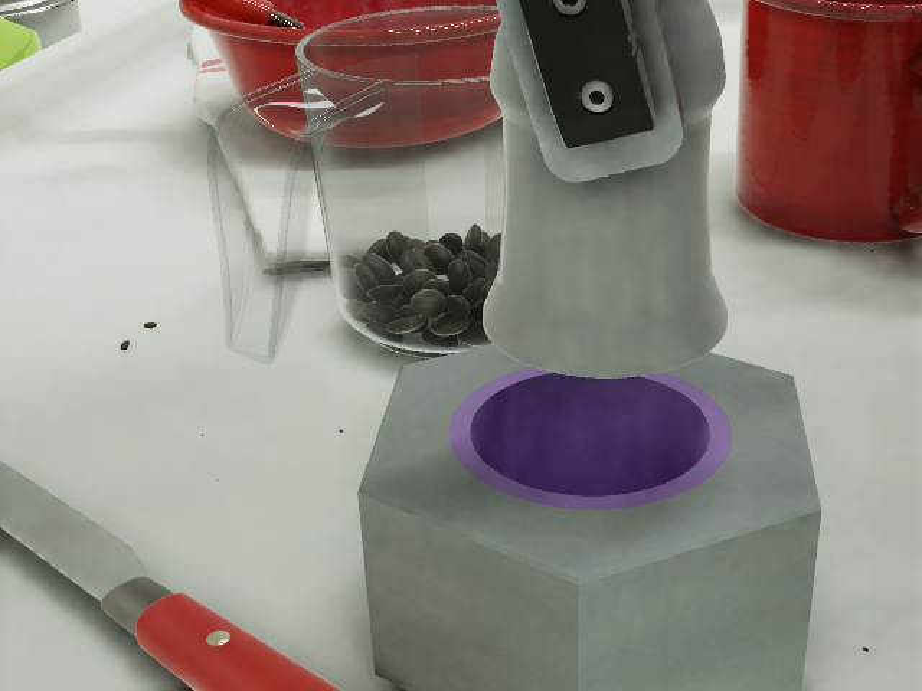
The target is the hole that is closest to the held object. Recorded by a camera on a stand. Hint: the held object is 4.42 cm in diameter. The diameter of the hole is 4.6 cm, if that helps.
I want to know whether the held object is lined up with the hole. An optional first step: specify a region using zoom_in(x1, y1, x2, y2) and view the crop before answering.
zoom_in(412, 50, 922, 560)
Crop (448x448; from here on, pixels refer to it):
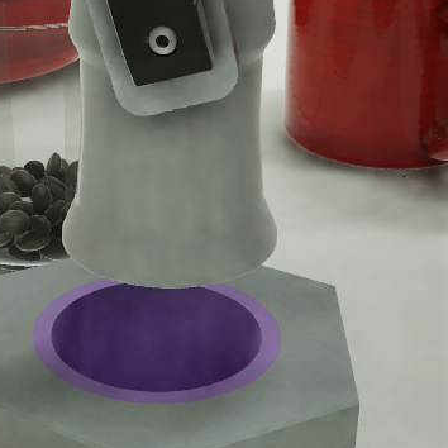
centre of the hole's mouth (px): (155, 332)
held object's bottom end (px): (168, 238)
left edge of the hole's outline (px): (51, 330)
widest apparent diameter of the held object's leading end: 214 px
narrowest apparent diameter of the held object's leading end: 95 px
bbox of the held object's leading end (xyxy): [62, 195, 276, 290]
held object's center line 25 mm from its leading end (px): (169, 125)
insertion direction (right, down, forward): [0.04, 0.88, 0.47]
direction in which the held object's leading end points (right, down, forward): [0.04, 0.89, 0.46]
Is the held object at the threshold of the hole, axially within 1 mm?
no
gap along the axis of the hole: 24 mm
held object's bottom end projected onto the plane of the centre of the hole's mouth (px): (167, 336)
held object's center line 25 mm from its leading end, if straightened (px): (169, 126)
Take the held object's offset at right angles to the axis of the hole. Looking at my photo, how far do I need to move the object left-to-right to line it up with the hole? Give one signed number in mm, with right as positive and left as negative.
-3 mm
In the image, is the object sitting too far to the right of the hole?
Yes
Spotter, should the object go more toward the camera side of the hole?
No
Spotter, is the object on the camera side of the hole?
Yes
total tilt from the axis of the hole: 0 degrees
